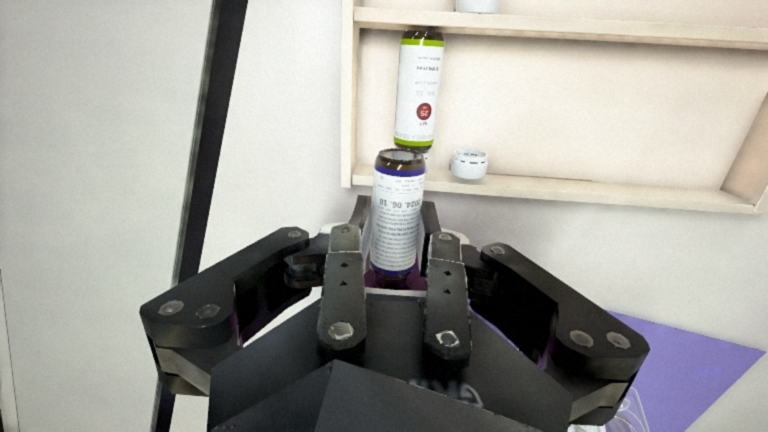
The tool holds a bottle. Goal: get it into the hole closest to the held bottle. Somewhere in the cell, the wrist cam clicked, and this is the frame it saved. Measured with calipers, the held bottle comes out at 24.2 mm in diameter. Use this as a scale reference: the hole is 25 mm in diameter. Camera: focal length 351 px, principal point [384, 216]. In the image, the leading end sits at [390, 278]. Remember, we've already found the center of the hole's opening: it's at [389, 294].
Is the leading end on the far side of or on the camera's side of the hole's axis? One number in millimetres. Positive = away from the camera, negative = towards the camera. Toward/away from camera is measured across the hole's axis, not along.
8.9
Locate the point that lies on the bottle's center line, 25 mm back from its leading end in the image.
[393, 239]
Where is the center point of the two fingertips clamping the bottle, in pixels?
[395, 216]
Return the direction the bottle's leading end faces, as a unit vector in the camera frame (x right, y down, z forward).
[-0.06, 0.90, 0.44]
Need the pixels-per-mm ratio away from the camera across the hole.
1.2
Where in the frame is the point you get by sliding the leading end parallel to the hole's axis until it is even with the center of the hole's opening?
[390, 284]
